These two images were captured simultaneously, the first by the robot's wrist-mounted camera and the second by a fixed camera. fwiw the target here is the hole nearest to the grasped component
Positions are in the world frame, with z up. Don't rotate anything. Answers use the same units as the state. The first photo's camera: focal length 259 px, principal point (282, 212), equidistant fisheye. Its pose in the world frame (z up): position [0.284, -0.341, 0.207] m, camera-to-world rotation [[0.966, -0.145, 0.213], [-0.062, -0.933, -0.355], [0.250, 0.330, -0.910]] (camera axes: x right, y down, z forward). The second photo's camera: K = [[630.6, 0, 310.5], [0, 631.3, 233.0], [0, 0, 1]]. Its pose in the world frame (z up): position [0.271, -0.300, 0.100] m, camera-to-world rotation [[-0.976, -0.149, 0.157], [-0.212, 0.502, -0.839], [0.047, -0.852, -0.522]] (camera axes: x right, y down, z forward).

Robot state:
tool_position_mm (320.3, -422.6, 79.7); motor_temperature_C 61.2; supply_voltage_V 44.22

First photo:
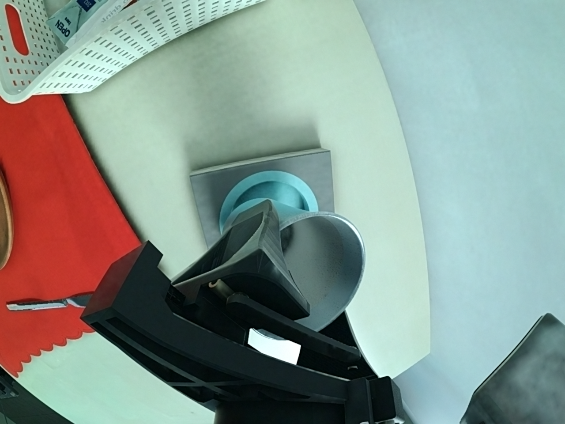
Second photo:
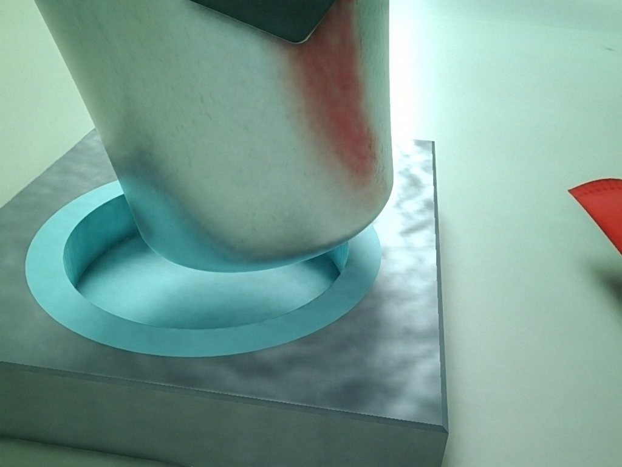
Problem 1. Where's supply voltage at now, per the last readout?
44.22 V
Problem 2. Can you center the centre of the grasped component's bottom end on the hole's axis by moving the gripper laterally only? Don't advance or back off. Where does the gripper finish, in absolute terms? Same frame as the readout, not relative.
(332.8, -415.9, 79.7)
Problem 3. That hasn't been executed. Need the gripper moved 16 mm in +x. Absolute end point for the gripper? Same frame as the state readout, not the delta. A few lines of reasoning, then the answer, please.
Now at (320.3, -422.6, 79.7)
Move by (16.0, 0.0, 0.0)
x: 320.3 + 16.0 = 336.3
y: -422.6 + 0.0 = -422.6
z: 79.7 + 0.0 = 79.7
Answer: (336.3, -422.6, 79.7)
